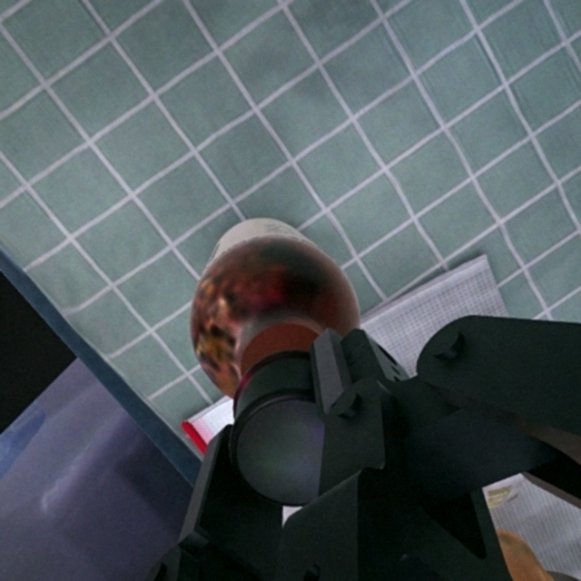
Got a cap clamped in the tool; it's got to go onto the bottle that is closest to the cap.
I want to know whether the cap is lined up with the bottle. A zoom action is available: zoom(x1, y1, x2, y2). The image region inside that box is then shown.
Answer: zoom(150, 270, 390, 510)
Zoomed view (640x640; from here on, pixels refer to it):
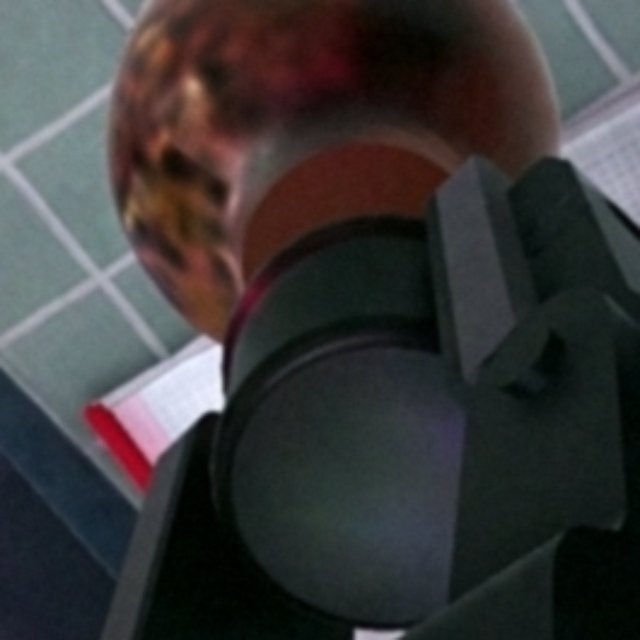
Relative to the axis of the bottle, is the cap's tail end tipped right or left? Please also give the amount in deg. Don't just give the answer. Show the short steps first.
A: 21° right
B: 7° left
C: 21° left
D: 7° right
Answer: Leading end at [387, 366]
20 mm back along its center line: [386, 482]
If it were straight, that would be at [414, 478]
The difference has a component of 27.7 px left
At about 11.74 px/mm, that's 27.7 / 11.74 = 2.4 mm
Its tail end leans asin(2.4 / 20) = 7° that way, so its leading end points right
Final answer: B
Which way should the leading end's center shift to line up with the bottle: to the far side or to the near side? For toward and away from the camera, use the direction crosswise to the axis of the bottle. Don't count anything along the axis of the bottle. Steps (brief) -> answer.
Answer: Leading end at [387, 366], bottle at [365, 261]
Gap along the axis ≈ 7.6 mm
Pushed straight on, it lands at [379, 332]
Its miss has a component of 72.4 px to the far side
Scale that way ≈ 8.6 px/mm
Offset = 72.4 / 8.6 = 8.4 mm
Final answer: near side
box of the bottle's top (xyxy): [240, 142, 487, 374]
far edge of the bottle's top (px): [392, 371]
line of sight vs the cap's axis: 29°
